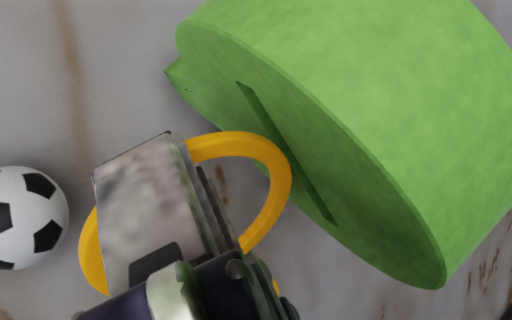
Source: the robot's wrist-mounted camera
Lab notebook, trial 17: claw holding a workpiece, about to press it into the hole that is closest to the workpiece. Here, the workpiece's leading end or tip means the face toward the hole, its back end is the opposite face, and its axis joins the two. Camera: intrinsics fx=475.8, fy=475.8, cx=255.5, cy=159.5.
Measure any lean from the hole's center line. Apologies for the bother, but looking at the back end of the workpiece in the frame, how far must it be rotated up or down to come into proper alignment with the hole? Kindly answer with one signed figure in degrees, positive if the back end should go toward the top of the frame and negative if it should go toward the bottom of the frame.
-10.5°
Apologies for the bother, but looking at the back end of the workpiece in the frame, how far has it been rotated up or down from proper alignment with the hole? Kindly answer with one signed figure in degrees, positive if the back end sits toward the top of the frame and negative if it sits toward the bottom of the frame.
+10.5°
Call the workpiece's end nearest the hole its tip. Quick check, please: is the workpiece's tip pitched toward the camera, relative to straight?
Yes
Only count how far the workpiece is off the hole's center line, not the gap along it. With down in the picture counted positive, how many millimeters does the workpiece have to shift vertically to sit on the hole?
2.4 mm
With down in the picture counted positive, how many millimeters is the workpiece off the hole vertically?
-2.4 mm
